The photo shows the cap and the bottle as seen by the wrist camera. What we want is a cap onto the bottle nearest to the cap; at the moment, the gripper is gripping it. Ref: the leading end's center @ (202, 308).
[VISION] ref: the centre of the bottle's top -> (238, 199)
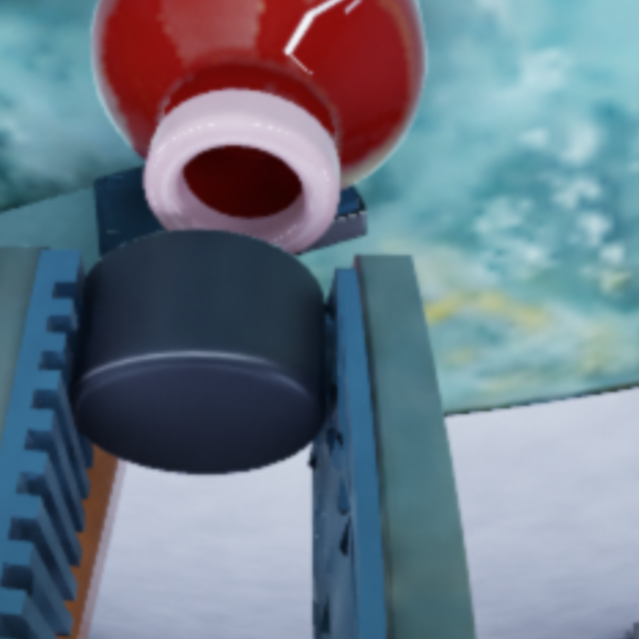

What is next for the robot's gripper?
Tilt the cap's rear end 6° left, pivoting on its leading end. Move the cap 2.0 mm right and 5.7 mm toward the camera. Then guide it straight on.

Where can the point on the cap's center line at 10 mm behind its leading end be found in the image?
(197, 390)

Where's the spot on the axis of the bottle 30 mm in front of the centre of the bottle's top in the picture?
(200, 444)

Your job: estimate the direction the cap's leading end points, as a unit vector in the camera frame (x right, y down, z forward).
[0.09, -0.76, 0.65]

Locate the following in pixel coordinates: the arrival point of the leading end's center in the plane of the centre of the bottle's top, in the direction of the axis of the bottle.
(215, 232)
